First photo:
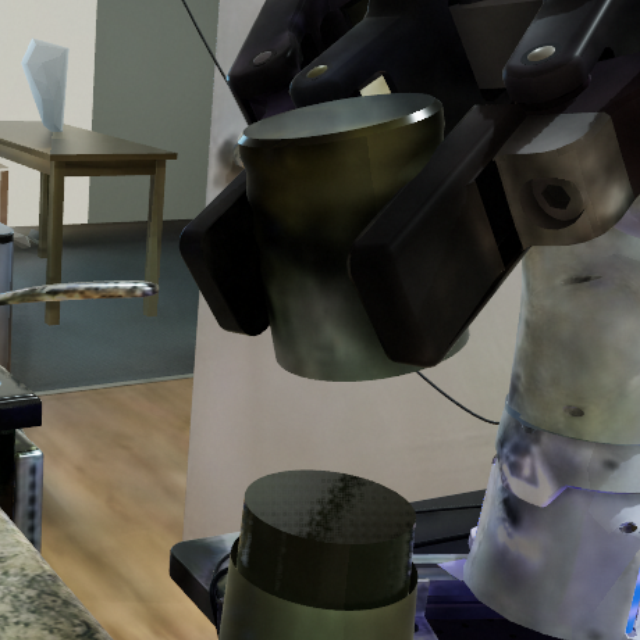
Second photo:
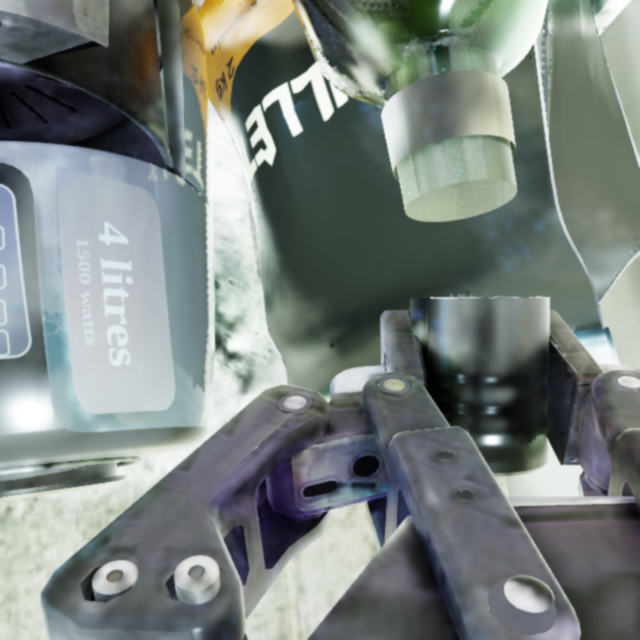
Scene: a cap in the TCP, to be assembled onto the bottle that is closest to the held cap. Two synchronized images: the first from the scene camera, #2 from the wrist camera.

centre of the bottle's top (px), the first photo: (329, 504)
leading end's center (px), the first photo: (370, 342)
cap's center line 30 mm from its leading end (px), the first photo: (343, 162)
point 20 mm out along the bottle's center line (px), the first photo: (341, 387)
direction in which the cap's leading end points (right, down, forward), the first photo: [0.20, 0.93, 0.29]
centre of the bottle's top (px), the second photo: (460, 202)
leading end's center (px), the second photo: (478, 297)
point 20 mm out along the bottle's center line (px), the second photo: (473, 280)
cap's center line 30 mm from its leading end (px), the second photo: (478, 427)
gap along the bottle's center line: 25.9 mm
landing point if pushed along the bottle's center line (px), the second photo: (460, 191)
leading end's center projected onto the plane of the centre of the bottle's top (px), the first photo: (353, 490)
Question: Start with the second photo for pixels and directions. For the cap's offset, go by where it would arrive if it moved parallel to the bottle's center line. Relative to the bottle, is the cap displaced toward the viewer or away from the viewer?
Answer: Toward the viewer
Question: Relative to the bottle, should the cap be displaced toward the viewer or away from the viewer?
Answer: Away from the viewer
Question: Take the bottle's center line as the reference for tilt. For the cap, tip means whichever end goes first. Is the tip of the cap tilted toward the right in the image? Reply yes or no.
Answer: yes
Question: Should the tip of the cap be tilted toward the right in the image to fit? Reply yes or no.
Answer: no
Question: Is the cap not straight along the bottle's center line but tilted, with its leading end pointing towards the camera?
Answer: yes
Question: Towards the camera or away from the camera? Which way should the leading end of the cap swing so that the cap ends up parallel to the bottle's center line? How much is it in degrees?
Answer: away, 11°
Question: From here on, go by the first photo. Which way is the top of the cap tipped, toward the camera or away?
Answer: toward
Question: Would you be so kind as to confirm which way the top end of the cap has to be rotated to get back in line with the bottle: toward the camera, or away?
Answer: Away
